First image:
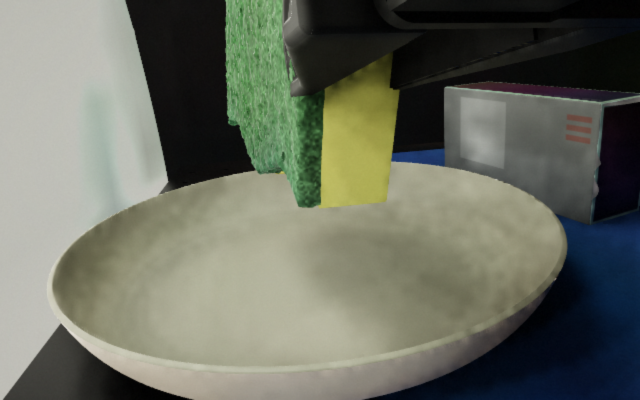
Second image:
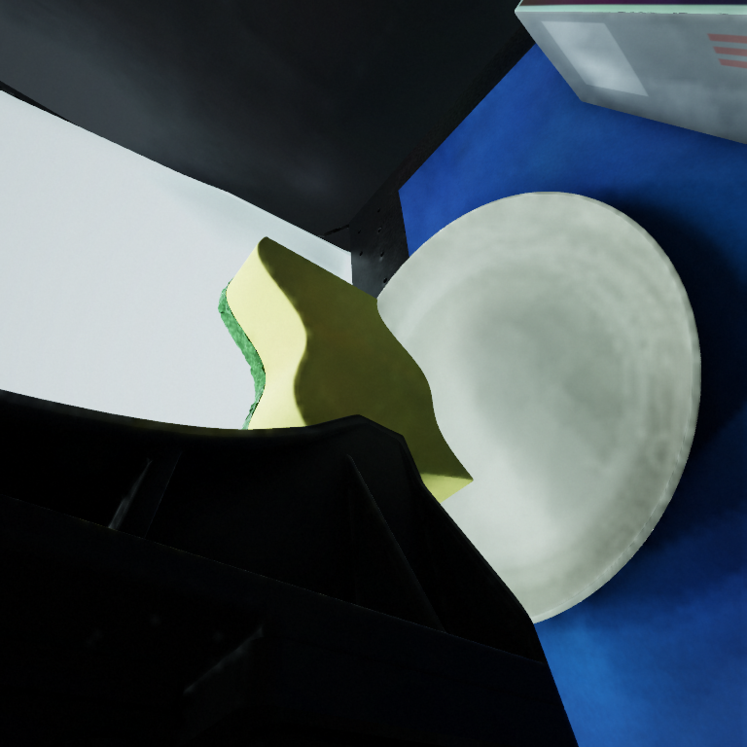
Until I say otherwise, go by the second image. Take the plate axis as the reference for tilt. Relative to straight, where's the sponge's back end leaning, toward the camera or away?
It's leaning toward the camera.

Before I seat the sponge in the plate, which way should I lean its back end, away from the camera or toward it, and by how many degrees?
Away from the camera, by 8 degrees.

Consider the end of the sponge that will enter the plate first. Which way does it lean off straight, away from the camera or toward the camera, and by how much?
Away from the camera, 8°

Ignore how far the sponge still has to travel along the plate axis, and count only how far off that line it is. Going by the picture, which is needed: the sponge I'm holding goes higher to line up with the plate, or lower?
higher

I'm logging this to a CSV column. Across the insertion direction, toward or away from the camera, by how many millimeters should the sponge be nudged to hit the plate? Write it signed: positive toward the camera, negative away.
-3.0
